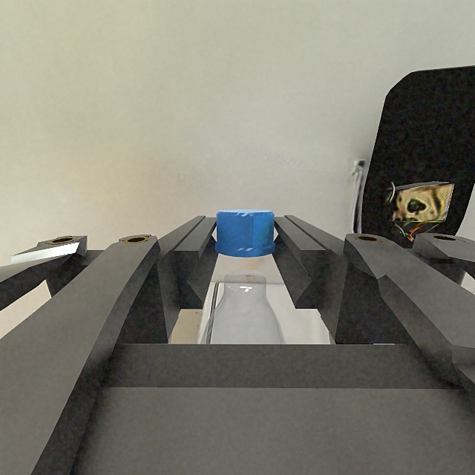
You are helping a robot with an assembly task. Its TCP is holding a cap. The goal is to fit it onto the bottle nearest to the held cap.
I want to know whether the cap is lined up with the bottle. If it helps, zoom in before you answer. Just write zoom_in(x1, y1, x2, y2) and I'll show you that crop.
zoom_in(170, 150, 320, 300)
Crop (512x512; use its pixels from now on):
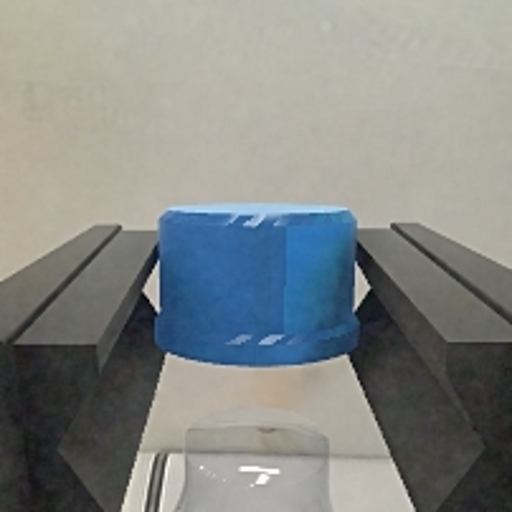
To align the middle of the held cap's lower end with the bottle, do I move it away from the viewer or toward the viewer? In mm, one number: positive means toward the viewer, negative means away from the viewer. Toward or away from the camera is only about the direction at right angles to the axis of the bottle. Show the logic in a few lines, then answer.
Leading end at (256, 337), bottle at (256, 440)
Gap along the axis ≈ 20.9 mm
Pushed straight on, it lands at (253, 449)
Its miss has a component of 9.1 px toward the viewer
Scale that way ≈ 3.02 px/mm
Offset = 9.1 / 3.02 = 3.0 mm
Answer: -3.0
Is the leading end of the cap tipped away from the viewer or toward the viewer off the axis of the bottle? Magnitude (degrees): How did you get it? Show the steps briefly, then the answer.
If it were straight, the cap would be seen about 68° from end-on
It's seen about 75° from end-on
Its rear end leans 75 - 68 = 7° away from the viewer, so its leading end points toward the viewer
Answer: 7° toward
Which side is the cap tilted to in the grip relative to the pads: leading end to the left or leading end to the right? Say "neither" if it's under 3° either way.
neither
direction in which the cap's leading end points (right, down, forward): [0.00, 0.98, 0.20]
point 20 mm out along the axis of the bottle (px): (259, 335)
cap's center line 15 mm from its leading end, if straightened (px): (258, 247)
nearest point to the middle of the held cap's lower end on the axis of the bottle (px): (259, 330)
